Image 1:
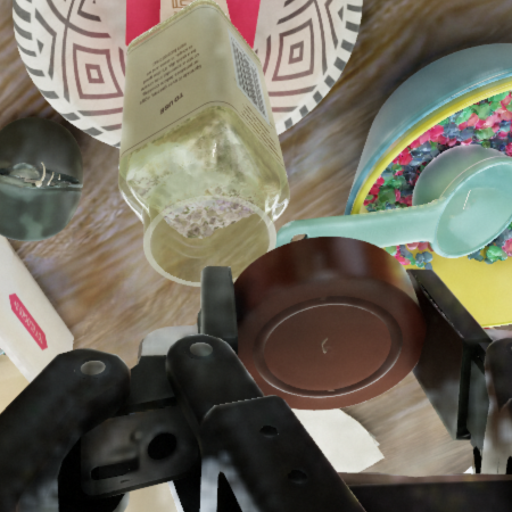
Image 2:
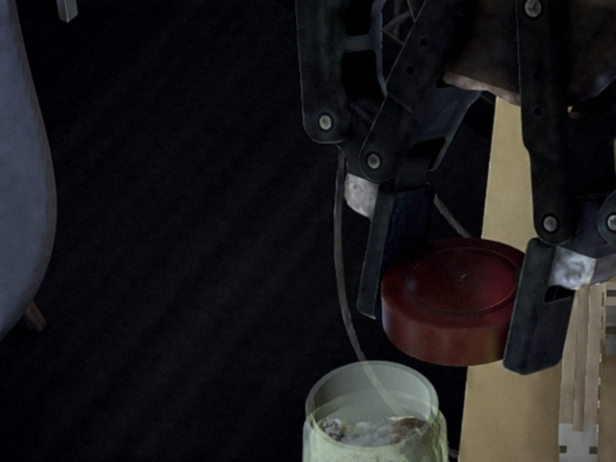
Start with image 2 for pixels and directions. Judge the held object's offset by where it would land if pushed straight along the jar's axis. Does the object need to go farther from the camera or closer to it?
Farther from the camera, by 3 mm.

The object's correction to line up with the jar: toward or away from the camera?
Away

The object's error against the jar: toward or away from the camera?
Toward

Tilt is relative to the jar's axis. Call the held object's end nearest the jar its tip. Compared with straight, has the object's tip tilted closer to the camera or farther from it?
Closer to the camera.

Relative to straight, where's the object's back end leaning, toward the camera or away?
It's leaning away from the camera.

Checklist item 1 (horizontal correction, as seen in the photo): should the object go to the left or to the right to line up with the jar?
Left
